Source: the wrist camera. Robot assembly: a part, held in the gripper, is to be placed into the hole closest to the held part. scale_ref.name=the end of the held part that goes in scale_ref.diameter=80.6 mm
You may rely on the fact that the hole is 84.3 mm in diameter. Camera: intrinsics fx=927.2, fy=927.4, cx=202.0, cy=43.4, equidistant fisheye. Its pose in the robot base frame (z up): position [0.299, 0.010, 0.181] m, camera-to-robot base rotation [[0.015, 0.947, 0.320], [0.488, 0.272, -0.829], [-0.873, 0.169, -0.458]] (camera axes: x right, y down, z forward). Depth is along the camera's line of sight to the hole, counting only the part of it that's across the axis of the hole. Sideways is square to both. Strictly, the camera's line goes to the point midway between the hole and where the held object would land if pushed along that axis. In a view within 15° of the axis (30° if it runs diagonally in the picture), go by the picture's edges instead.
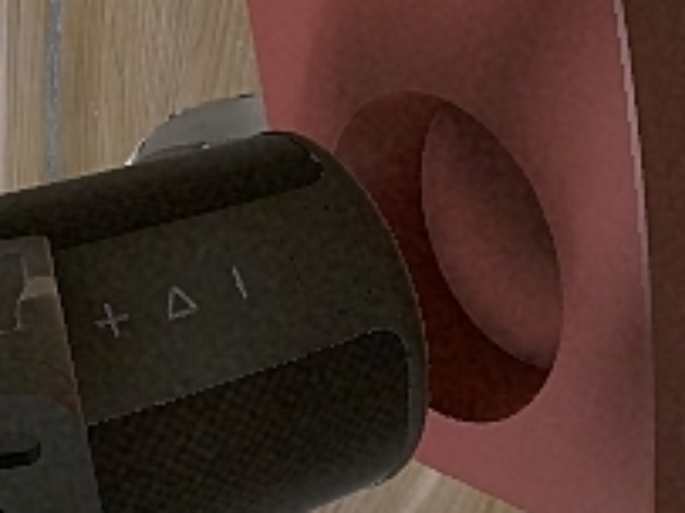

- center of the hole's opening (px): (430, 262)
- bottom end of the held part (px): (326, 306)
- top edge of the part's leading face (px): (269, 141)
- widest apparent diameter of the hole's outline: 347 px
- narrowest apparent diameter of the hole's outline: 215 px
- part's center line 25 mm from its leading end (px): (223, 340)
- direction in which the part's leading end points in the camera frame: [0.91, -0.17, 0.38]
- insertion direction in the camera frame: [0.87, -0.17, 0.46]
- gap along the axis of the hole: 33.6 mm
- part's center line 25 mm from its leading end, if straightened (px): (227, 343)
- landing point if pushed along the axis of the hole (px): (441, 261)

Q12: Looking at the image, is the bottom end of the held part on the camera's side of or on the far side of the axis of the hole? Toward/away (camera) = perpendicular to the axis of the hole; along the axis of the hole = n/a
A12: camera's side

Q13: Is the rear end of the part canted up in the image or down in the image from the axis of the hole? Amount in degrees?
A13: 1.7° up

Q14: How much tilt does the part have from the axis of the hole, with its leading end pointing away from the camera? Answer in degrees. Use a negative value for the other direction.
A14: -4.4

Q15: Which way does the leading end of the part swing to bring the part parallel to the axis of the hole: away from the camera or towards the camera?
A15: away

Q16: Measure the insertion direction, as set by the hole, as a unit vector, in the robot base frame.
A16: [0.00, 0.00, -1.00]

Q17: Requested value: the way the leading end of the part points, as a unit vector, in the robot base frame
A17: [-0.03, 0.08, -1.00]

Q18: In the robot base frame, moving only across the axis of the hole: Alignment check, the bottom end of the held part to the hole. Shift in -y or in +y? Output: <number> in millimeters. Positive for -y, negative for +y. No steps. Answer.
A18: +3.5

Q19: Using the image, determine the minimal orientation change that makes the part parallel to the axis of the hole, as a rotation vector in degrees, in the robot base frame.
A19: [-4, -2, 0]
